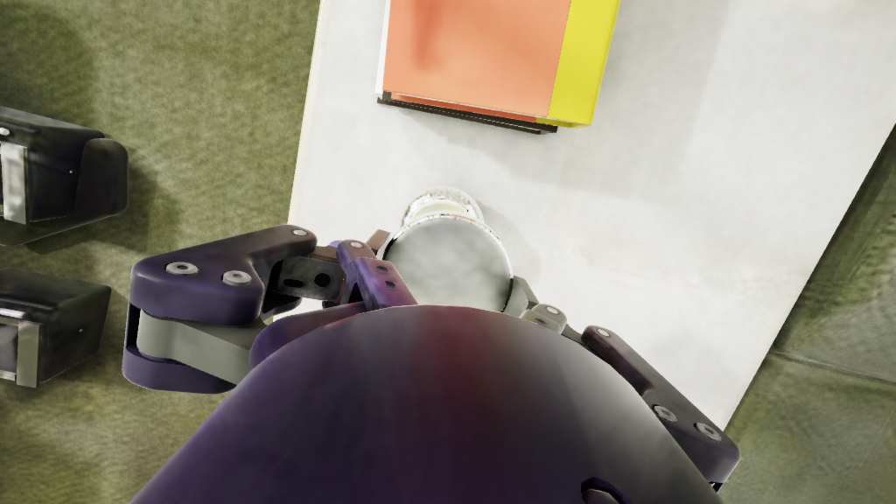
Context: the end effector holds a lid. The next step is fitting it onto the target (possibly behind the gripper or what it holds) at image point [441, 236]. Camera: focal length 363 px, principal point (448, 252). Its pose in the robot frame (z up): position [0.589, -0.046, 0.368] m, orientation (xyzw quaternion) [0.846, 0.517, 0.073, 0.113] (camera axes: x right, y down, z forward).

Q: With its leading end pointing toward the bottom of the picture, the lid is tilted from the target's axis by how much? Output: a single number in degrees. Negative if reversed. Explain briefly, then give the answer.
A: Leading end at (445, 273)
10 mm back along its center line: (445, 280)
If it were straight, that would be at (445, 280)
The difference has a component of 0.3 px toward the top of the picture
At about 2.0 px/mm, that's 0.3 / 2.0 = 0.2 mm
Its rear end leans asin(0.2 / 10) = 1° that way, so its leading end points toward the bottom of the picture
Answer: +1
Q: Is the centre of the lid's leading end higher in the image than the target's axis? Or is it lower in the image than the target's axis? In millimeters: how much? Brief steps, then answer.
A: Leading end at (445, 273), target at (441, 236)
Gap along the axis ≈ 137.3 mm
Pushed straight on, it lands at (445, 222)
Its miss has a component of 14.1 px toward the top of the picture
Scale that way ≈ 1.13 px/mm
Offset = 14.1 / 1.13 = 12.5 mm
Answer: higher, 12.5 mm
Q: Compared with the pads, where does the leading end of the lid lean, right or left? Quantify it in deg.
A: 0°
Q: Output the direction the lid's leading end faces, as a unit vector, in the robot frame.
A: [0.02, 0.00, -1.00]
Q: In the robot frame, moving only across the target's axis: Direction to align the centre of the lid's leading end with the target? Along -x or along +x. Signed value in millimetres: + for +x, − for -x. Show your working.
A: Move right ≈ -3.6 mm, along [0.46, 0.89, 0.00]
Move toward the bottom of the picture ≈ 12.5 mm, along [0.89, -0.46, 0.00]
x: -3.6 × 0.46 + 12.5 × 0.89 = 9.5 mm
Answer: +9.5
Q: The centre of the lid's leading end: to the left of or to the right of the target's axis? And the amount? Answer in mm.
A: right, 3.6 mm
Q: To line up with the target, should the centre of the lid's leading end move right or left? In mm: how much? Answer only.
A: left, 3.6 mm
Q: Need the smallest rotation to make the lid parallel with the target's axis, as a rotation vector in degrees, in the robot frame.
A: [0, 1, 0]
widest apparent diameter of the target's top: 70 px
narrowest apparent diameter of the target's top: 68 px
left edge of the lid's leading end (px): (382, 273)
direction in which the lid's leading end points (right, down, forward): [0.00, -0.25, 0.97]
